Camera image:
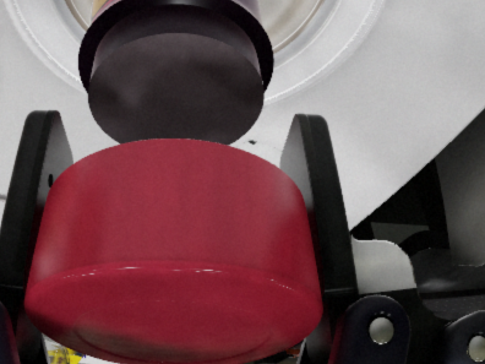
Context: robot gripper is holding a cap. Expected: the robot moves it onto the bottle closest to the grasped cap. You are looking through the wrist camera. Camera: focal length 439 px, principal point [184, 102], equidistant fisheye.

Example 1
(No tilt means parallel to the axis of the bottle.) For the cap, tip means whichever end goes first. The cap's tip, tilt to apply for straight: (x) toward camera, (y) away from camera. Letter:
x
